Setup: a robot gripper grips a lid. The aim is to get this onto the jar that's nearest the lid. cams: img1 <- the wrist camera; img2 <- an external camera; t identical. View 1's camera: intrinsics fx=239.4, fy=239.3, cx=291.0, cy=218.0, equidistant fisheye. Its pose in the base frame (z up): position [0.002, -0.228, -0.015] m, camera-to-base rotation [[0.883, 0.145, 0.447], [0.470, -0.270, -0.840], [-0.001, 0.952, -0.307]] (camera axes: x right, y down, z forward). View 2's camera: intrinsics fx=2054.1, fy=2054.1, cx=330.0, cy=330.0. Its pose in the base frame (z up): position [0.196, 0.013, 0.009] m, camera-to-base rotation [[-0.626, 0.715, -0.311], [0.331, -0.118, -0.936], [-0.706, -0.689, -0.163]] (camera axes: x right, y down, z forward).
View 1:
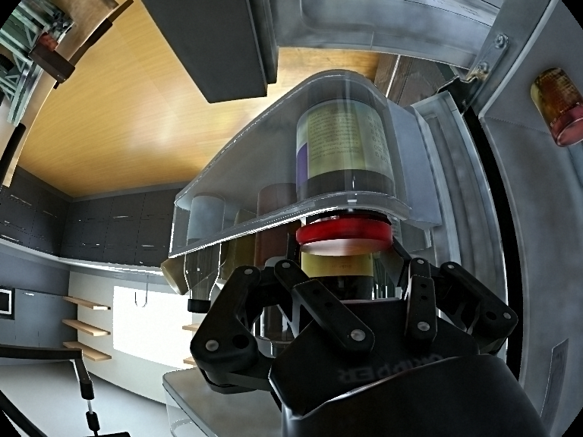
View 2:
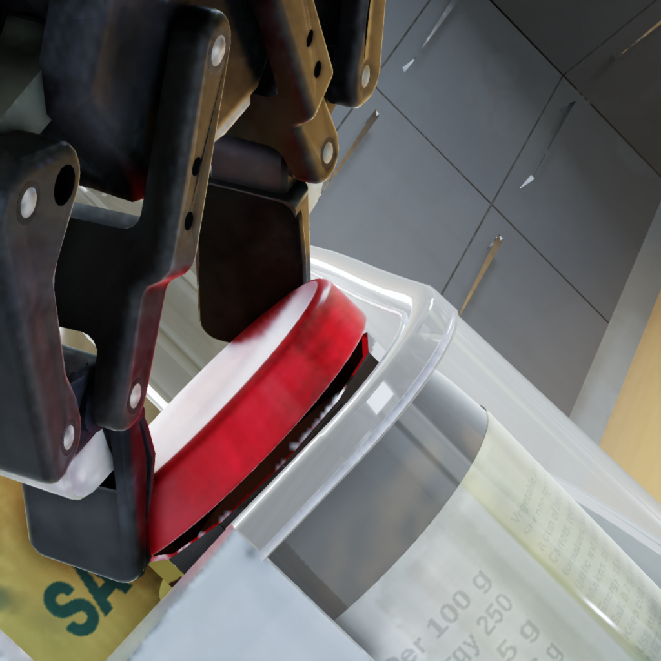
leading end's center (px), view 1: (344, 232)
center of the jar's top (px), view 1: (348, 228)
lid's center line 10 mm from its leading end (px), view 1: (344, 247)
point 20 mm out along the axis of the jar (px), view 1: (350, 258)
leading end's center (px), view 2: (243, 439)
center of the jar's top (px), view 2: (256, 445)
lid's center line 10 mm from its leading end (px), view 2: (204, 401)
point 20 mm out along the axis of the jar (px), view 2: (176, 369)
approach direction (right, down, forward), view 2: [0.71, 0.69, 0.16]
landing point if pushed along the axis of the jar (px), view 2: (249, 445)
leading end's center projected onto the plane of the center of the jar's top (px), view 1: (343, 230)

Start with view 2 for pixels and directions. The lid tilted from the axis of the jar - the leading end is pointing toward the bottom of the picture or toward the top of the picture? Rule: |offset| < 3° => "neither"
neither

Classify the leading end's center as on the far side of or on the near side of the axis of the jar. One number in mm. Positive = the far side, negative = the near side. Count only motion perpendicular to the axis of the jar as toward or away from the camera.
4.3

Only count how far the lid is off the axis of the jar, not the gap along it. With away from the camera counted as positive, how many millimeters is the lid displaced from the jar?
4.3 mm

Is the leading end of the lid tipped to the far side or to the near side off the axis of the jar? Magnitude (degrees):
near side, 0.9°

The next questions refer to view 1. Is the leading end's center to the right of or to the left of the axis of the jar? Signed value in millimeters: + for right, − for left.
-3.1

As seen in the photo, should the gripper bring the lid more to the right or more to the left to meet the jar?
It should bring it more to the right.
